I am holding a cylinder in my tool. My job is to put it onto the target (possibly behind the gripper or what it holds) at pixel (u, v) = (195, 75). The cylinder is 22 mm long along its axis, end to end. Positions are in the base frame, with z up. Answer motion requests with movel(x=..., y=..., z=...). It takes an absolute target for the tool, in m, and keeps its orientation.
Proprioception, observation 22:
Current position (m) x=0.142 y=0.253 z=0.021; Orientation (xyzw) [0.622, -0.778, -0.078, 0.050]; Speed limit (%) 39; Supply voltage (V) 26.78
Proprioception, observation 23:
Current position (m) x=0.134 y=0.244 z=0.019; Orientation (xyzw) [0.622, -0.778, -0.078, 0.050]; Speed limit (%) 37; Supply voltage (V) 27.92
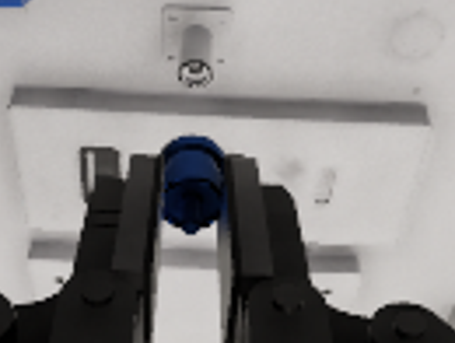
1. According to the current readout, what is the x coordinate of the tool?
0.134 m

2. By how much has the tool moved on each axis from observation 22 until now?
x=-0.008 y=-0.009 z=-0.002

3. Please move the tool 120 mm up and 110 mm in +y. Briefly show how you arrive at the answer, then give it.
Now at x=0.134 y=0.244 z=0.019
Move by x=0.000 y=0.110 z=0.120
x: 0.134 + 0.000 = 0.134
y: 0.244 + 0.110 = 0.354
z: 0.019 + 0.120 = 0.139
=> movel(x=0.134, y=0.354, z=0.139)

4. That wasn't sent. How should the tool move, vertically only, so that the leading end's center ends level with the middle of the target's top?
movel(x=0.134, y=0.244, z=-0.010)

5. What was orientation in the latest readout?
[0.622, -0.778, -0.078, 0.050]
